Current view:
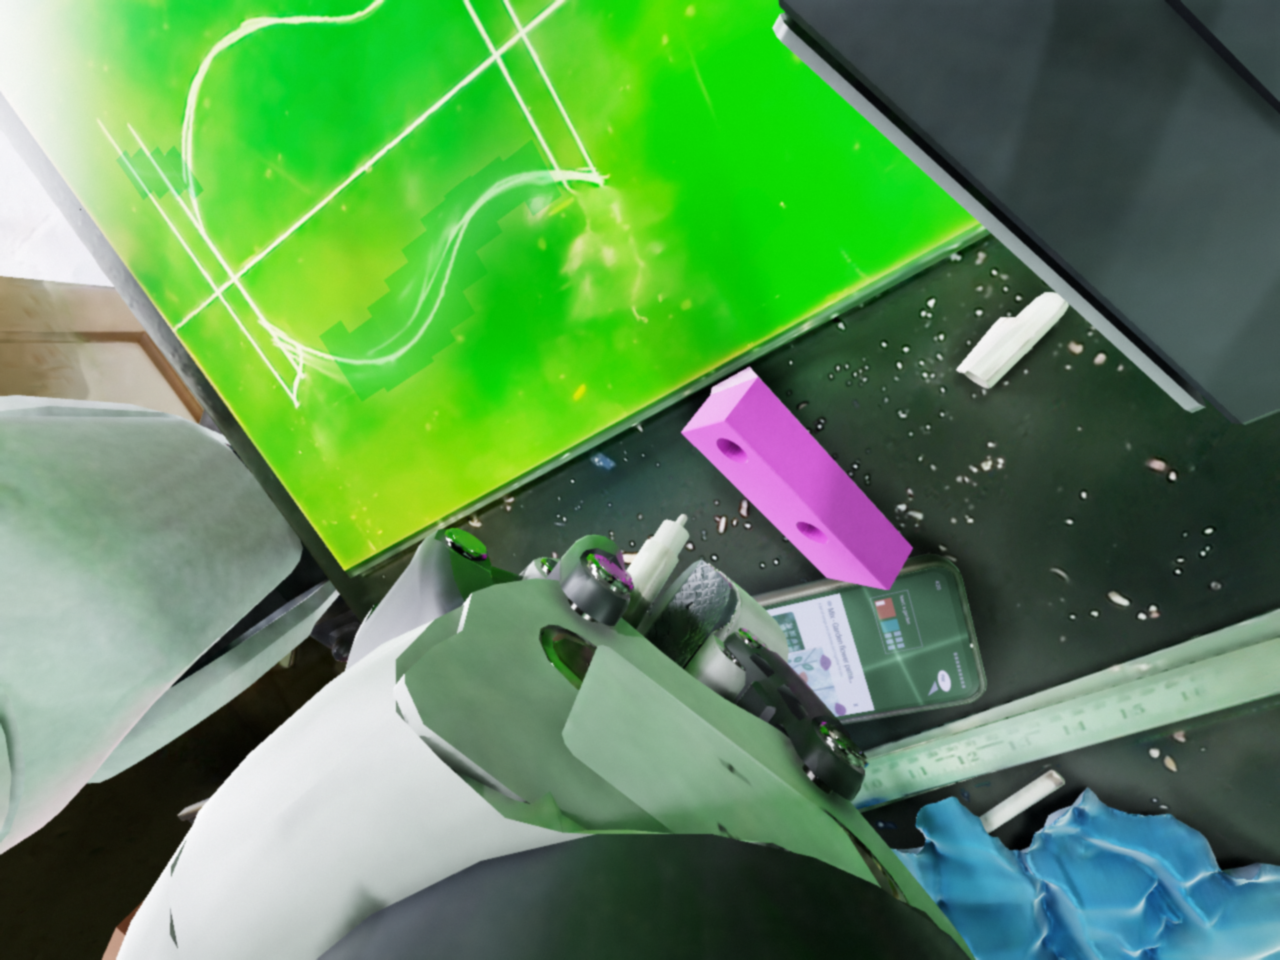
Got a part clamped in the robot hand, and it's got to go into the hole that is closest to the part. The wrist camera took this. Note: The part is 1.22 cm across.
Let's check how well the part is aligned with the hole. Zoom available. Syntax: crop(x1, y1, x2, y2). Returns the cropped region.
crop(530, 410, 810, 690)
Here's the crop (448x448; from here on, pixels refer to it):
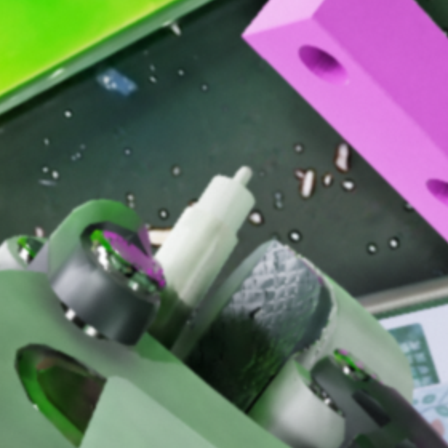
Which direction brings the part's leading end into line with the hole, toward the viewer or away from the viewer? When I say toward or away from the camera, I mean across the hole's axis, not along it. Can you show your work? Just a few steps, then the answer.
Leading end at x=248, y=168, hole at x=323, y=65
Gap along the axis ≈ 29.9 mm
Pushed straight in, it lands at x=326, y=63
Its miss has a component of 4.3 px toward the viewer
Scale that way ≈ 1.93 px/mm
Offset = 4.3 / 1.93 = 2.2 mm
Final answer: away
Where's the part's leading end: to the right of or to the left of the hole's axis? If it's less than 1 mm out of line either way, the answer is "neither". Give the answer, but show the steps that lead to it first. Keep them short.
Leading end at x=248, y=168, hole at x=323, y=65
Gap along the axis ≈ 29.9 mm
Pushed straight in, it lands at x=326, y=63
Its miss has a component of 1.4 px to the right
Scale that way ≈ 4.56 px/mm
Offset = 1.4 / 4.56 = 0.3 mm
Final answer: neither
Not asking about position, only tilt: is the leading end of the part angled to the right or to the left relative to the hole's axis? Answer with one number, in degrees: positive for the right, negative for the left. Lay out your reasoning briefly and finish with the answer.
Leading end at x=248, y=168
30 mm back along its center line: x=172, y=287
If it were straight, that would be at x=161, y=284
The difference has a component of 9.9 px to the right
At about 5.13 px/mm, that's 9.9 / 5.13 = 1.9 mm
Its tail end leans asin(1.9 / 30) = 4° that way, so its leading end points to the left
Final answer: -4
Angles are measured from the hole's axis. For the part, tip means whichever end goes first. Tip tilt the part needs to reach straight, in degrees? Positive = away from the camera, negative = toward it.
-8°
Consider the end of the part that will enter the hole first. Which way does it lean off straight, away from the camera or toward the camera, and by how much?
Away from the camera, 8°
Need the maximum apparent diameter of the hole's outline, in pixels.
59
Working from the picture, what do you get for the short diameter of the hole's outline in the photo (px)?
25
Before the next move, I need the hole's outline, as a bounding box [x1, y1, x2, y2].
[298, 45, 349, 85]
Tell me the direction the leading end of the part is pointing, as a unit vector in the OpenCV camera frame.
[0.53, -0.74, 0.41]
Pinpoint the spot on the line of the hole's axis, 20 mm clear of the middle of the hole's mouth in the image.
x=272, y=133
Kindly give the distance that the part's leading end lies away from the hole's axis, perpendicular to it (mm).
2.2
